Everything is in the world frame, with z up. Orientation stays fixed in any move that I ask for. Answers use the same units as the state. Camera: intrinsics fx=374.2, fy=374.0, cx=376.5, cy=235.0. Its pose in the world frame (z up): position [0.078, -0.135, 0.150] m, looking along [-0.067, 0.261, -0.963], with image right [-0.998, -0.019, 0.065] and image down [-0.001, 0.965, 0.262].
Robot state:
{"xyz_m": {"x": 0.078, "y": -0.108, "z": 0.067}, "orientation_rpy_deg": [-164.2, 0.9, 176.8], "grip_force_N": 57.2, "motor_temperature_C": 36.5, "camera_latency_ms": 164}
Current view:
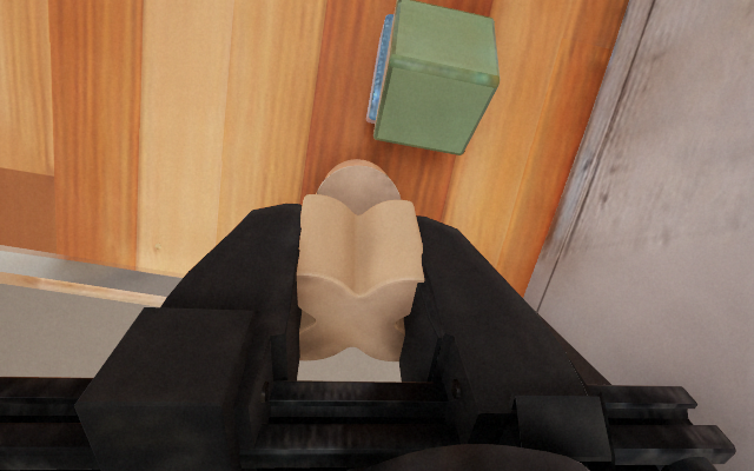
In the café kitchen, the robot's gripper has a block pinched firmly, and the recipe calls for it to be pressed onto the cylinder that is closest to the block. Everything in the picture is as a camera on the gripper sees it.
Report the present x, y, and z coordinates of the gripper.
{"x": 0.078, "y": -0.108, "z": 0.067}

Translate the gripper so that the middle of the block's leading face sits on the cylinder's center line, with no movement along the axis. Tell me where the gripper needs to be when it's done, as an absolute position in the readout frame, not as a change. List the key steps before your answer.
Now at {"x": 0.078, "y": -0.108, "z": 0.067}
Move by {"x": -0.001, "y": -0.001, "z": 0.000}
x: 0.078 - 0.001 = 0.077
y: -0.108 - 0.001 = -0.109
z: 0.067 + 0.000 = 0.067
Answer: {"x": 0.077, "y": -0.109, "z": 0.067}

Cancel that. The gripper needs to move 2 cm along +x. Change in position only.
{"x": 0.020, "y": 0.000, "z": 0.000}
